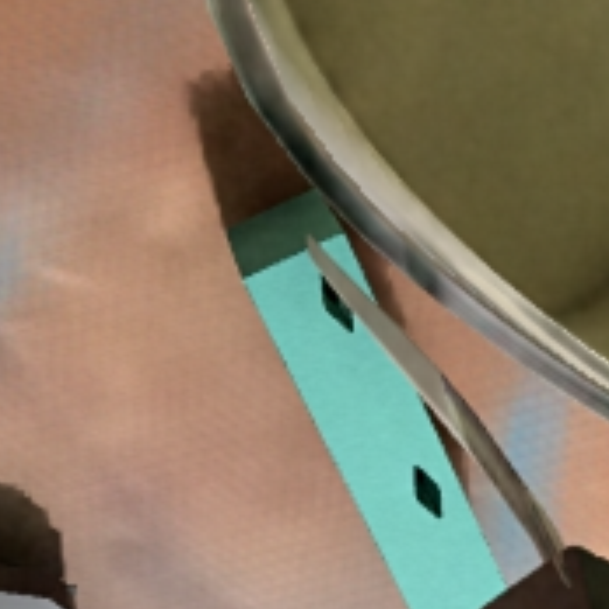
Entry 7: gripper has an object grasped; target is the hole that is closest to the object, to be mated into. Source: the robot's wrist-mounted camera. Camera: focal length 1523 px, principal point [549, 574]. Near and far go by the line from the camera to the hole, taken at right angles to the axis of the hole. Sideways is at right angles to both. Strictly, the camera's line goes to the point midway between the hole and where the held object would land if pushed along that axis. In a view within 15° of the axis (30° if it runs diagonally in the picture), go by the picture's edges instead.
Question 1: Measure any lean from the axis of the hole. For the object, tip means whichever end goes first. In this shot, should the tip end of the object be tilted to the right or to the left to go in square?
It should be tilted to the right.
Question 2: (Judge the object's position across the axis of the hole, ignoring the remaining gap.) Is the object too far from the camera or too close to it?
Too close to the camera, by 10 mm.
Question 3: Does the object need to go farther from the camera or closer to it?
Farther from the camera, by 10 mm.
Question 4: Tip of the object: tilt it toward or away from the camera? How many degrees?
Toward, 4°
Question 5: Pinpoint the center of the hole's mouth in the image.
[337, 301]
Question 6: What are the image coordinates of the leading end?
[315, 253]
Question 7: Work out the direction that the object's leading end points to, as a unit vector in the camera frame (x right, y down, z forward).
[-0.28, -0.37, 0.89]
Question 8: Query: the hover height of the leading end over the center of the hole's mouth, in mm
4 mm
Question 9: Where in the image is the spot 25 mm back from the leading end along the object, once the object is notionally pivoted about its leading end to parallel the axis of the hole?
[340, 299]
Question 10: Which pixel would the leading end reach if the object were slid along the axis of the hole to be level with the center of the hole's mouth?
[311, 246]
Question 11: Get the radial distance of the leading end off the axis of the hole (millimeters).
10 mm
